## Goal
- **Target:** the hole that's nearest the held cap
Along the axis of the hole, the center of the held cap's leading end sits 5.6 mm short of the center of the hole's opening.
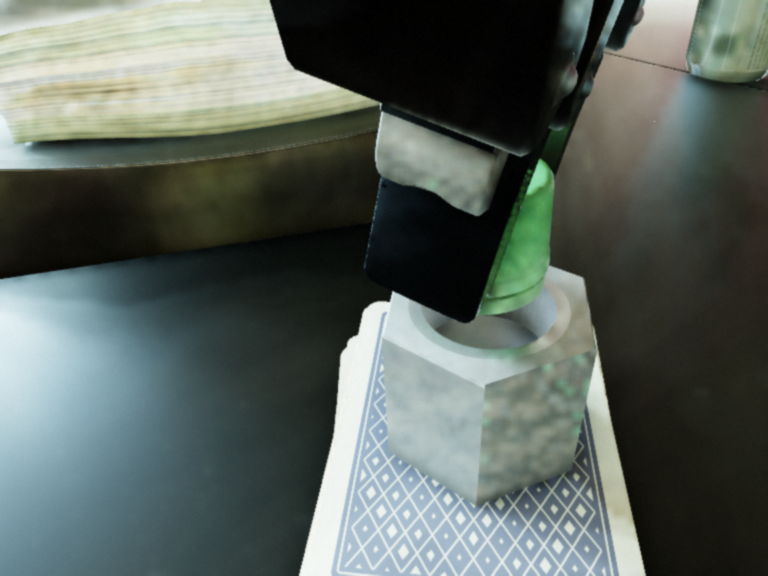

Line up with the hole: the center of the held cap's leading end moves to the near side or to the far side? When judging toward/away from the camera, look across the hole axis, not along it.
Near side
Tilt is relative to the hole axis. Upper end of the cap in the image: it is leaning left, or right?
left
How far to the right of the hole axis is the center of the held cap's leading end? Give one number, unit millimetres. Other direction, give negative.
-2.1
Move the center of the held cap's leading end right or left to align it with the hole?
Right
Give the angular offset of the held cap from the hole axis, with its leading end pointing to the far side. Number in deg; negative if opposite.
-1
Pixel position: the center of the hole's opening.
(488, 304)
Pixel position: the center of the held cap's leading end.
(479, 276)
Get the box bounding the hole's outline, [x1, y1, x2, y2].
[421, 266, 557, 349]
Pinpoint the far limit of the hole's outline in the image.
(490, 266)
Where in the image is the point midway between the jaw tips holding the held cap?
(457, 250)
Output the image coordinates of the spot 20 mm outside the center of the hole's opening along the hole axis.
(494, 217)
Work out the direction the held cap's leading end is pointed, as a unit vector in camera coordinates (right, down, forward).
[0.07, 0.81, 0.58]
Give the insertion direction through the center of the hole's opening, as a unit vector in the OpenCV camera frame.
[0.04, 0.80, 0.59]
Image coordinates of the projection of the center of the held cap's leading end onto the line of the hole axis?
(489, 281)
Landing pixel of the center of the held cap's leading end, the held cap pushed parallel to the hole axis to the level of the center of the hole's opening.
(478, 299)
